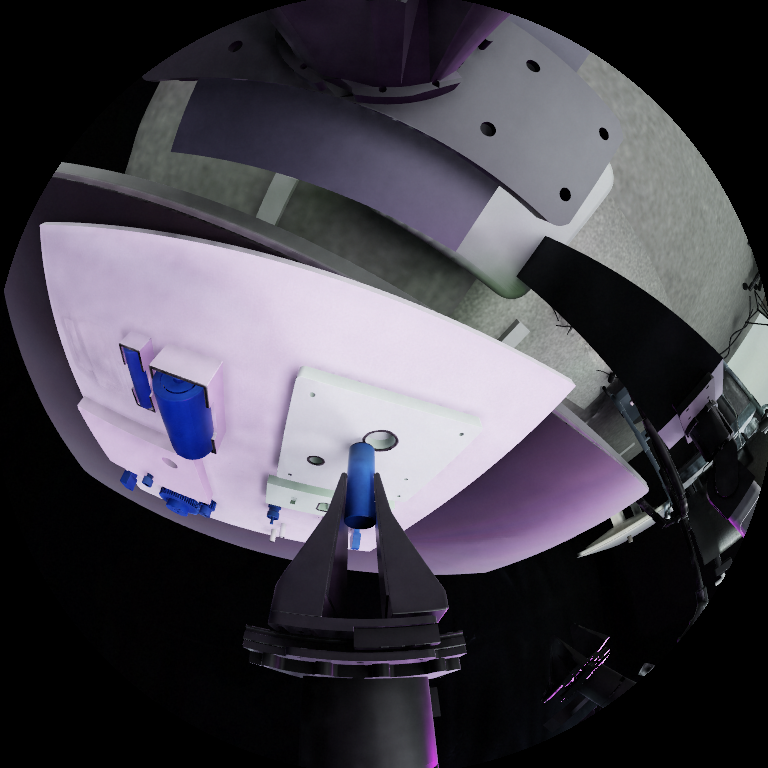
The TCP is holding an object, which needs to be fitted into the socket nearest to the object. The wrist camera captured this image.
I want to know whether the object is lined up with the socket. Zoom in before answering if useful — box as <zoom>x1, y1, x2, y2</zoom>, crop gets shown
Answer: <zoom>310, 370, 470, 530</zoom>
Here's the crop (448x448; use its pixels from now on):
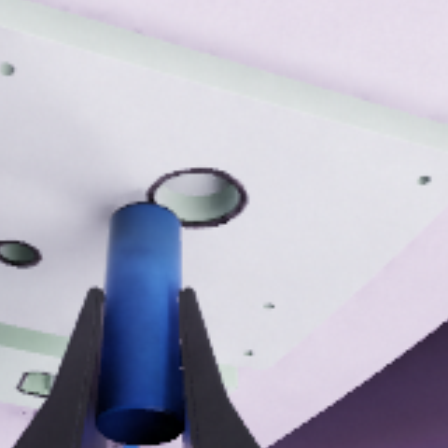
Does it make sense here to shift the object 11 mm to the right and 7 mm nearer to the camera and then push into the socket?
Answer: Not yet. Swing the object's rear end 8 degrees further from the camera, pivoting on its leading end. Then make that move, and slide it straight in.
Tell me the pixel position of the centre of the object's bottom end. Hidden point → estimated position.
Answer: (144, 225)
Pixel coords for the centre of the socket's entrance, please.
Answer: (197, 199)
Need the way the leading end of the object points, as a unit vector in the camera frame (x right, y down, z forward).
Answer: [-0.04, -0.55, 0.84]
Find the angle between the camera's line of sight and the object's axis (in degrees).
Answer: 47
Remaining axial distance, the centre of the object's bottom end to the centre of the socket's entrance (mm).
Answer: 2 mm
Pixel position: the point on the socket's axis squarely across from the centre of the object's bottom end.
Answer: (197, 208)
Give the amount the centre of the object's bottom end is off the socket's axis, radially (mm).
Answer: 13
